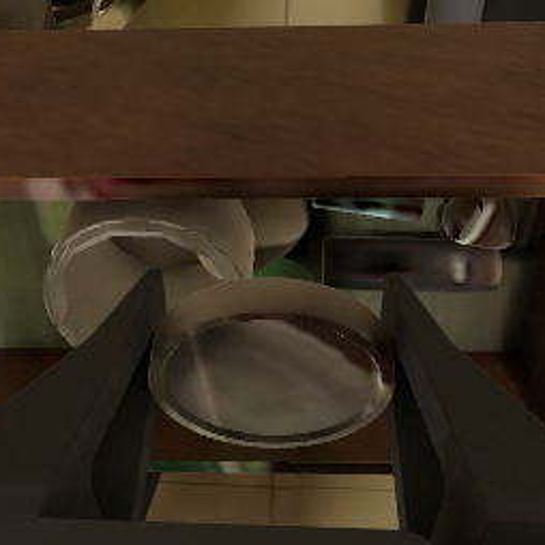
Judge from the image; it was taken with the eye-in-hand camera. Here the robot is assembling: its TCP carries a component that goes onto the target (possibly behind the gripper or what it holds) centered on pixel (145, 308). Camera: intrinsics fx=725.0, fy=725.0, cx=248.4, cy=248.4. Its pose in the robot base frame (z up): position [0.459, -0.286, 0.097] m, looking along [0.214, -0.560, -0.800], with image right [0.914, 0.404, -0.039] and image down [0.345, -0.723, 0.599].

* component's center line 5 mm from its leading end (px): (270, 372)
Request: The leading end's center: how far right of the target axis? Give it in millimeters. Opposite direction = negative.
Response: +30.0
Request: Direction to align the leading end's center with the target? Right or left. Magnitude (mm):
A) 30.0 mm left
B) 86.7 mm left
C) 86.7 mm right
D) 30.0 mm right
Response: A
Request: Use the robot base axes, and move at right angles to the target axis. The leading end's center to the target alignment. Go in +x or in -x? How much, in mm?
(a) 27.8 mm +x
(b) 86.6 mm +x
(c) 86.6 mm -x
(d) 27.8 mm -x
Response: d
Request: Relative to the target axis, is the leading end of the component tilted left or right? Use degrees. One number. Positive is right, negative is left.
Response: -1
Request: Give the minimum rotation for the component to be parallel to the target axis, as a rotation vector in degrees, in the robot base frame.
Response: [-9, -4, 0]
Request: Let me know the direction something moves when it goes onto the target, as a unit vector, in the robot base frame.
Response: [0.00, 0.00, -1.00]
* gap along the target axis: 13.6 mm
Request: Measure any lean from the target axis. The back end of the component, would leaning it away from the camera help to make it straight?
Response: No
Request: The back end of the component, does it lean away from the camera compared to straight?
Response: Yes
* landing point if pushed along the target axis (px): (272, 313)
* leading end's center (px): (271, 354)
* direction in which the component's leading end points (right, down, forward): [0.04, -0.73, 0.68]
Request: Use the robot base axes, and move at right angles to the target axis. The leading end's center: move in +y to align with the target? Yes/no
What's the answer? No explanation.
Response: no
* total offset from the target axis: 30.2 mm
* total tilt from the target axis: 10°
